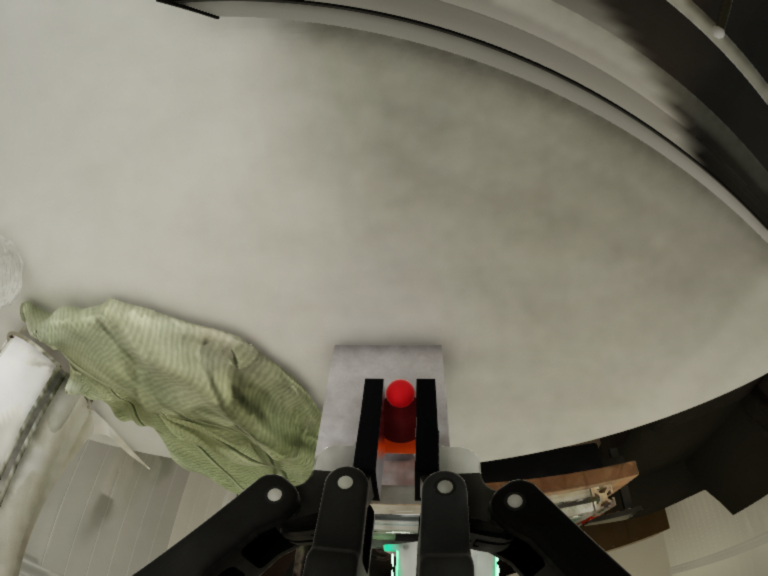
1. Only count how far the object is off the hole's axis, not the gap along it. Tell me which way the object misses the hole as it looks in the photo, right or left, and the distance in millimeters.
Right, 4 millimeters

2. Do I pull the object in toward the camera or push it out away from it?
Push it out away from the camera, 8 mm.

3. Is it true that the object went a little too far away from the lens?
No

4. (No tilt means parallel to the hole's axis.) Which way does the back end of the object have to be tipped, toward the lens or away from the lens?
Toward the lens

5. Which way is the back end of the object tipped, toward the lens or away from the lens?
Away from the lens

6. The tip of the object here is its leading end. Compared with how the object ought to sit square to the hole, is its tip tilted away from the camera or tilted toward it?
Toward it
